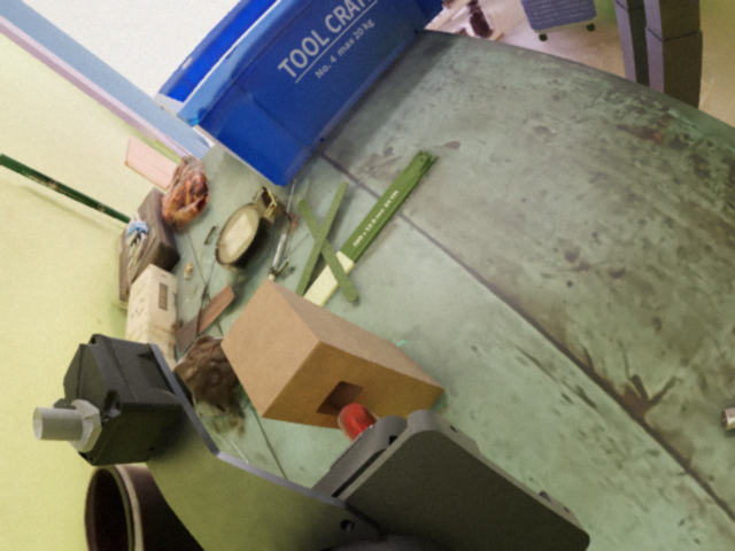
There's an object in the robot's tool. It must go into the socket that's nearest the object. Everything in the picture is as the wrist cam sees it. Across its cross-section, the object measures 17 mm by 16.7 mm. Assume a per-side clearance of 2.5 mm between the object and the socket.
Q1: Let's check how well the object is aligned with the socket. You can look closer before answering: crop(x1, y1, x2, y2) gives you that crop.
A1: crop(290, 330, 410, 450)
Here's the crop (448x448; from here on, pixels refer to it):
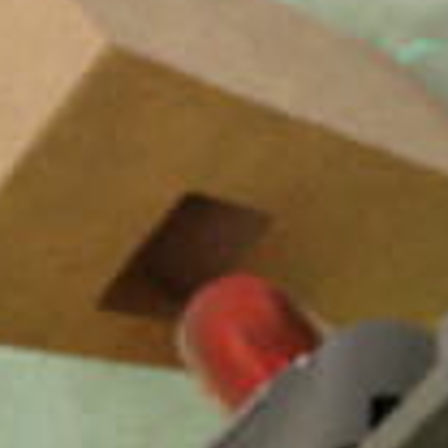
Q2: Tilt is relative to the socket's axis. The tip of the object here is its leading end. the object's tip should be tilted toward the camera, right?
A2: no
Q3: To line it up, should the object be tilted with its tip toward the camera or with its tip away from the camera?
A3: Tilt it 9° with its tip away from the camera.
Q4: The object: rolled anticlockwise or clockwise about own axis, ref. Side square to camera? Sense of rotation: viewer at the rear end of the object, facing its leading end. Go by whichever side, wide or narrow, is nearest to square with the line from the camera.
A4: Anticlockwise
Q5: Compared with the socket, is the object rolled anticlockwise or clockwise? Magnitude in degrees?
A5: Clockwise, 12 deg
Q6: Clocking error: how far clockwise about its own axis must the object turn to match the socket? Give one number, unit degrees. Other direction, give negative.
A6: -12
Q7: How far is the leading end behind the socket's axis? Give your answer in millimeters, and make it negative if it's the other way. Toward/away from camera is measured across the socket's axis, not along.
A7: +6.5
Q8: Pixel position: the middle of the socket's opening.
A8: (186, 260)
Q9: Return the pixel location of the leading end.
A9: (217, 300)
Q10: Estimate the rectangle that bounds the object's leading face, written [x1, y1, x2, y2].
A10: [169, 267, 261, 331]
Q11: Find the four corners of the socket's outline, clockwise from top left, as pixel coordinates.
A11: (186, 189), (277, 215), (186, 324), (90, 307)
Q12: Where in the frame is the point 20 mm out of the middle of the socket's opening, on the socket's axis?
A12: (269, 358)
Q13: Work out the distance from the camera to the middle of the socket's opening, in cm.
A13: 20.3 cm
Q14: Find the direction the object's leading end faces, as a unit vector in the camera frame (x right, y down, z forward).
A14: [-0.63, -0.55, 0.55]
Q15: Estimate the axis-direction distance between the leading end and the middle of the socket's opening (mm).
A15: 4.4 mm
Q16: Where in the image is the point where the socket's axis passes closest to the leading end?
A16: (204, 281)
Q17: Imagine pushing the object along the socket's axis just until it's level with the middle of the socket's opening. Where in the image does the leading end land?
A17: (199, 280)
